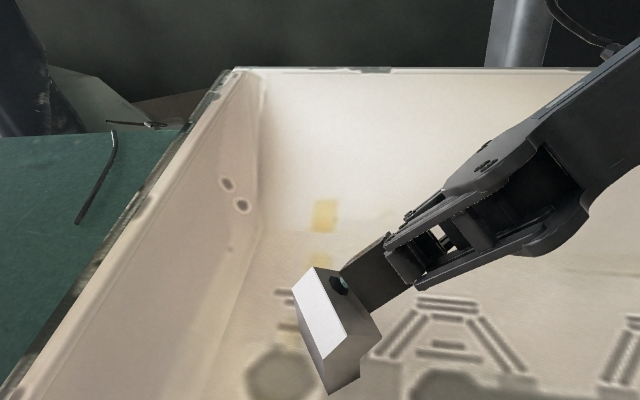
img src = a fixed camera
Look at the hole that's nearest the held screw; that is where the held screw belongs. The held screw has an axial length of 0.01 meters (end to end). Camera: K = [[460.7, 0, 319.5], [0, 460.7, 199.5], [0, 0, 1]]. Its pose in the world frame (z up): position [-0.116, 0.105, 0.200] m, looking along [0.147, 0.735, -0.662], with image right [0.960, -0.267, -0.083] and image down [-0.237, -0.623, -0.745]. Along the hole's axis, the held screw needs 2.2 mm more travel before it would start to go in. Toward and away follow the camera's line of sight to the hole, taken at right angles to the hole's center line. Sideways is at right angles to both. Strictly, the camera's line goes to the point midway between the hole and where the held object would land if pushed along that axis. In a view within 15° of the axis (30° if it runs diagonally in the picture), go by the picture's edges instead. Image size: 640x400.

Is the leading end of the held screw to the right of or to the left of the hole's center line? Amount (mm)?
0 mm
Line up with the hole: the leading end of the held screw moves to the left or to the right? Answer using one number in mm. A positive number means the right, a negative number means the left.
0
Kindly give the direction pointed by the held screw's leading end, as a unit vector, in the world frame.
[-0.85, 0.11, -0.52]
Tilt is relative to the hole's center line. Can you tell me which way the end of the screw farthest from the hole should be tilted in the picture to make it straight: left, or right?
Left
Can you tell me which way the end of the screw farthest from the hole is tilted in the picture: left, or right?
Right
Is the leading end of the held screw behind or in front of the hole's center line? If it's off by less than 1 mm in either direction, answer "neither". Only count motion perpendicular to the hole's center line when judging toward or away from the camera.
neither
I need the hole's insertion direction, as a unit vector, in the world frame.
[-0.69, 0.00, -0.73]
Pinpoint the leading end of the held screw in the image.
(342, 283)
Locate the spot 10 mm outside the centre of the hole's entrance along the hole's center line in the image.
(355, 268)
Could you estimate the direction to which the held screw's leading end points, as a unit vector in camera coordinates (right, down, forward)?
[-0.80, 0.52, 0.30]
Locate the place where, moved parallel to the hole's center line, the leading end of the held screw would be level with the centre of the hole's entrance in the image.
(339, 286)
